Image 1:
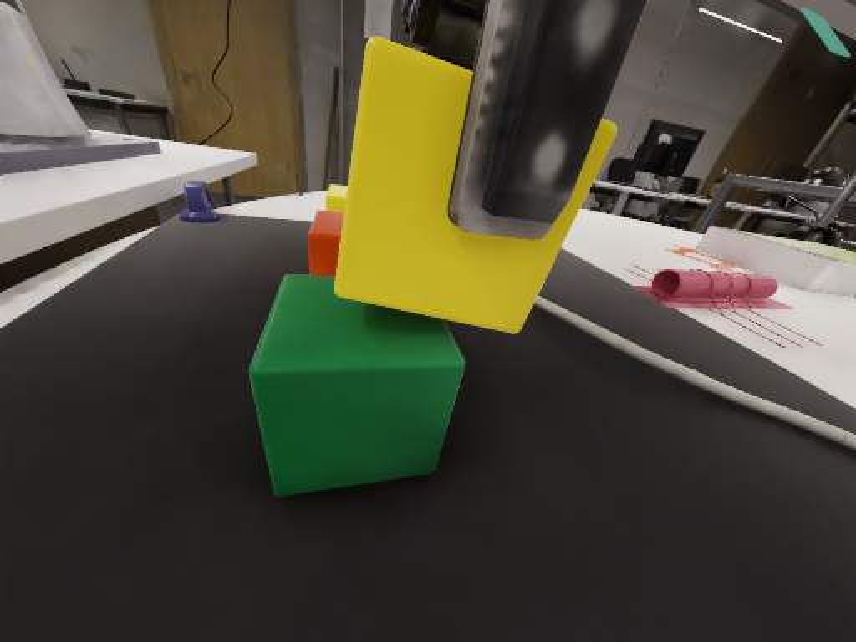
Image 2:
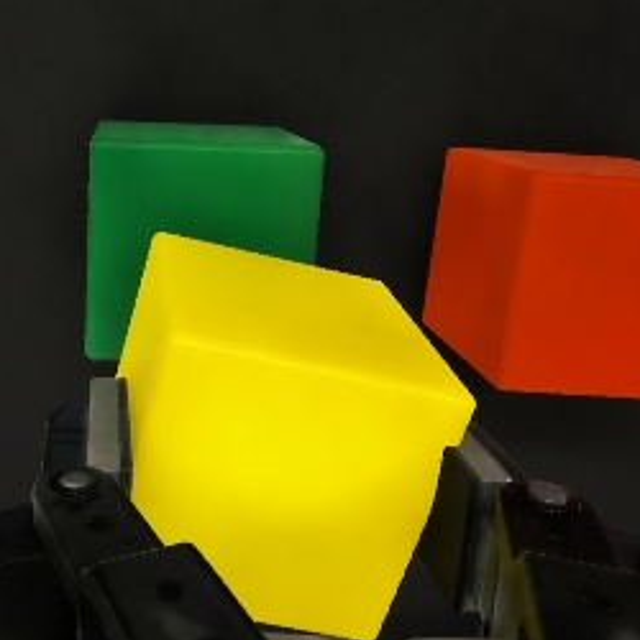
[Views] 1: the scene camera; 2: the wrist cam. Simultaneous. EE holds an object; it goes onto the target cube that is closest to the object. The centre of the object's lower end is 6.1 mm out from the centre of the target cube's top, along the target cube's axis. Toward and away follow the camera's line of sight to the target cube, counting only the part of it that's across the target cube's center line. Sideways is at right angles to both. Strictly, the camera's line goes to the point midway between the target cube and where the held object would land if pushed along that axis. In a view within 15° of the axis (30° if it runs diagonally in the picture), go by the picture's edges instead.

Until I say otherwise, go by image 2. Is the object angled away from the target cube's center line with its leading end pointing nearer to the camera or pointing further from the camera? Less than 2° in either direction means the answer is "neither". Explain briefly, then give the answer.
If it were straight, the object would be seen about 22° from end-on
It's seen about 28° from end-on
Its tail end leans 28 - 22 = 6° further from the camera, so its leading end points nearer to the camera
Final answer: Nearer

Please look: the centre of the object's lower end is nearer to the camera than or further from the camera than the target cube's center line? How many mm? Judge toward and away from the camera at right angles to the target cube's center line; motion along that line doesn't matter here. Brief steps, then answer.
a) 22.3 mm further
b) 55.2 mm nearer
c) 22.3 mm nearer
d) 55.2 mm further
Image 2: leading end at [237, 359], target cube at [202, 257]
Image 1: leading end at [426, 282], target cube at [362, 310]
Let g be the gap along the axis, d the offset away from image 2's camera, and s the offset to the right in image 2
s ≈ -0.7 mm
In image 2 it looks 23.2 mm out along the axis: 0.26 g + 0.97 d + 0.01 s = 23.2
In image 1 it looks 10.3 mm out along the axis: 0.86 g + 0.24 d + 0.44 s = 10.3
Solving: g = 6.1 mm, d = 22.3 mm
Final answer: a

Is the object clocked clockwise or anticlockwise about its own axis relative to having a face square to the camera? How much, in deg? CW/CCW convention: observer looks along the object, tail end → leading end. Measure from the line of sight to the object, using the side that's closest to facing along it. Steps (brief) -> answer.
Across its leading end, its midline runs from [125, 336] to [347, 382]
Square to the camera, that would run from [128, 391] to [350, 327]
So it's rolled about 31° clockwise
Final answer: Clockwise, 31°

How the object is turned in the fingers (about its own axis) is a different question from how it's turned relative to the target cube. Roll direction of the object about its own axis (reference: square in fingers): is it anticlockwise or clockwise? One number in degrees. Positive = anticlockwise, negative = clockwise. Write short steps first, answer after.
Across its leading end, its midline runs from [125, 336] to [347, 382]
Square in the fingers, that would run from [122, 356] to [352, 362]
So it's rolled about 11° clockwise
Final answer: -11

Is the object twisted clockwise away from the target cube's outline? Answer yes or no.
Yes

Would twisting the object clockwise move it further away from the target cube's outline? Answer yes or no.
Yes
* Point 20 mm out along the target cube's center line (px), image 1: [365, 243]
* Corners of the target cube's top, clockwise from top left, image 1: [282, 271], [424, 278], [469, 361], [245, 370]
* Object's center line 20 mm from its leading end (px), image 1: [444, 220]
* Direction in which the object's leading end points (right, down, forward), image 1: [-0.26, 0.85, 0.47]
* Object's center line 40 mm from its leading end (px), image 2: [270, 467]
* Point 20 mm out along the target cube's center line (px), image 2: [211, 282]
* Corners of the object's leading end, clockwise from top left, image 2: [154, 228], [385, 279], [312, 477], [99, 434]
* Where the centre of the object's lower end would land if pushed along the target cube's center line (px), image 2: [234, 349]
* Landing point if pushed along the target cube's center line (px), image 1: [423, 298]
